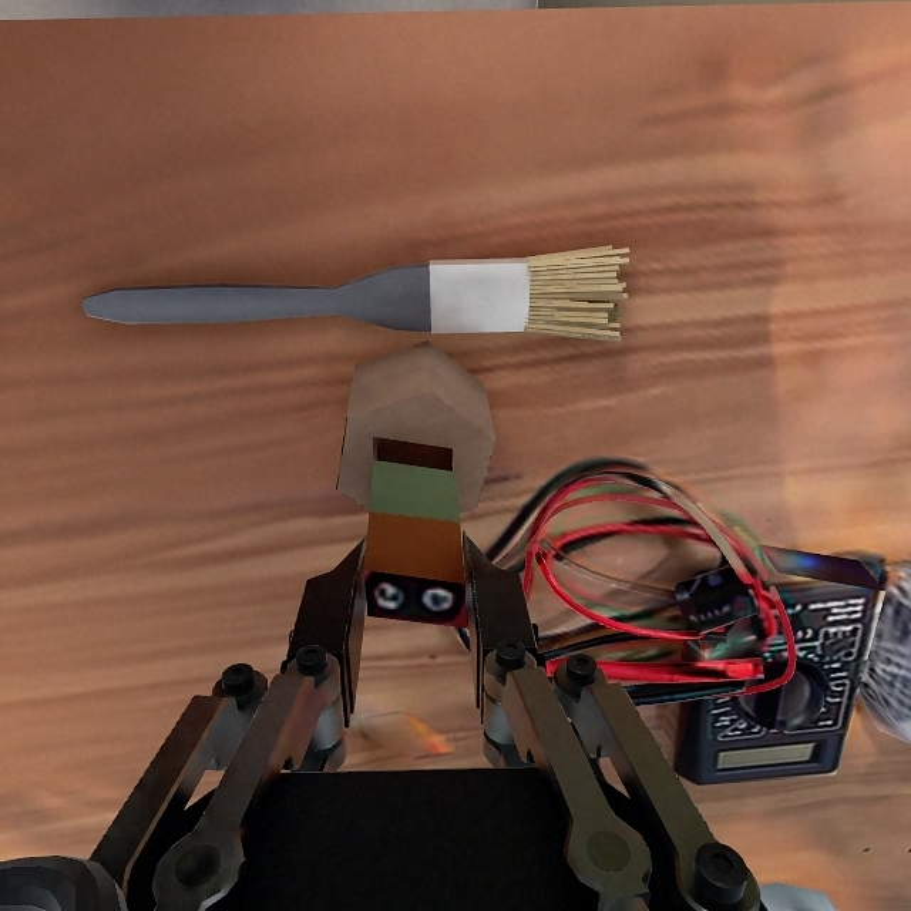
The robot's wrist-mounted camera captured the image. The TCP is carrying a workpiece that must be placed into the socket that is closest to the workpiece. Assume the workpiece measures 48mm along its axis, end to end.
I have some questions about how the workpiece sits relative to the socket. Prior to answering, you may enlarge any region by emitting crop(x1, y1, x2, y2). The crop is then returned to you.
crop(320, 380, 610, 670)
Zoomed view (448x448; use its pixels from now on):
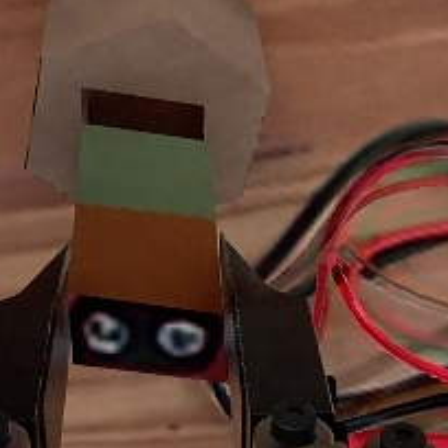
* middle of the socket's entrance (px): (145, 131)
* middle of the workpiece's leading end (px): (150, 165)
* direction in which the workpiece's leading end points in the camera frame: [-0.04, -0.57, 0.82]
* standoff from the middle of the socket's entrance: 13 mm
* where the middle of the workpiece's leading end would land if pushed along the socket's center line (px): (149, 131)
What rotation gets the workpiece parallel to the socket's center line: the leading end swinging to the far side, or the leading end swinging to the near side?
far side
